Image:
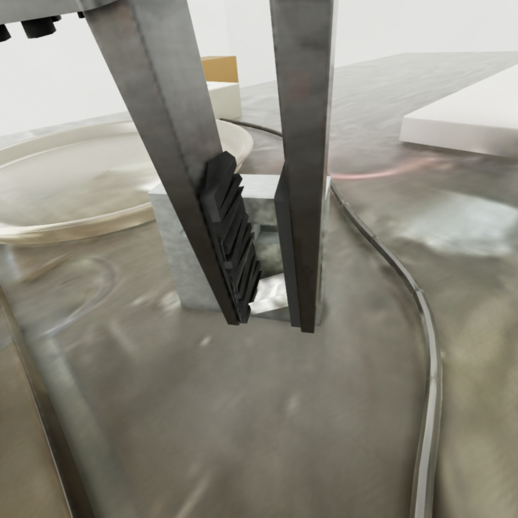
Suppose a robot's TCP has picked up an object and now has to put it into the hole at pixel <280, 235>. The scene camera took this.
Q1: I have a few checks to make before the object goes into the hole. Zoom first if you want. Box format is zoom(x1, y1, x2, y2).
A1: zoom(210, 170, 350, 310)
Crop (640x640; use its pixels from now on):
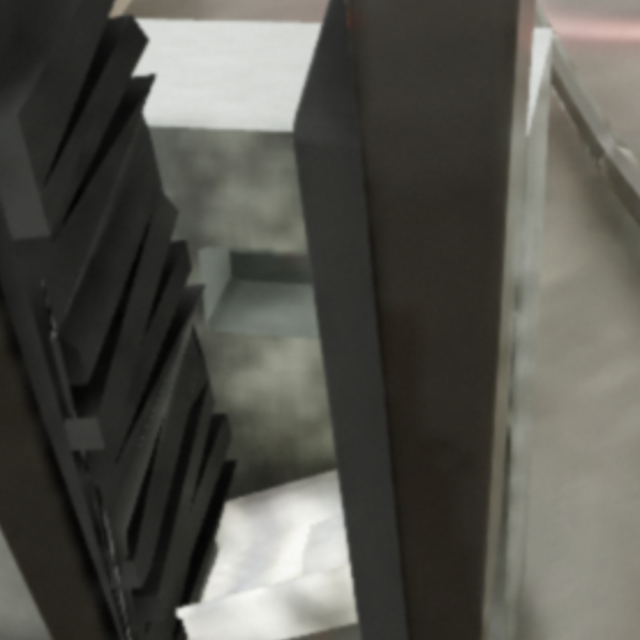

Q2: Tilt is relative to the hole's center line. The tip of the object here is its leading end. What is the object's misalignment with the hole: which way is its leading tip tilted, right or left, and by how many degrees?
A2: Left, 2 degrees

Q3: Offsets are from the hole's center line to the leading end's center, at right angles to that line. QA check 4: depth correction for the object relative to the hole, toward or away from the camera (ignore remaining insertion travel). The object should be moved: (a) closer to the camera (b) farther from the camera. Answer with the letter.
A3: a

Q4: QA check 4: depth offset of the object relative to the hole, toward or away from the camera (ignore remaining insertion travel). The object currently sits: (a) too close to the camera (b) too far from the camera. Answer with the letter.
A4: b

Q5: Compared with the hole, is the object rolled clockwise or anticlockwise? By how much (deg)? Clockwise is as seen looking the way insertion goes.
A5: Anticlockwise, 25 degrees

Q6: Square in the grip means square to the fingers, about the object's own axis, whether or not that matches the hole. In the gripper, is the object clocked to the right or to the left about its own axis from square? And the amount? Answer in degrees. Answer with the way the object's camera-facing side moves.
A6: Left, 23 degrees
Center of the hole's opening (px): (322, 297)
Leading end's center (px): (312, 497)
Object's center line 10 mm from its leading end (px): (285, 590)
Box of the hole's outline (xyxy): [197, 246, 449, 349]
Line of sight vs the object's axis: 41 degrees
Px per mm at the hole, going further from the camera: 11.3
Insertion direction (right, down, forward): [0.26, -0.57, 0.78]
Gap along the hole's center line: 9 mm
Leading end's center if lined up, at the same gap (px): (295, 366)
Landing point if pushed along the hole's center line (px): (337, 424)
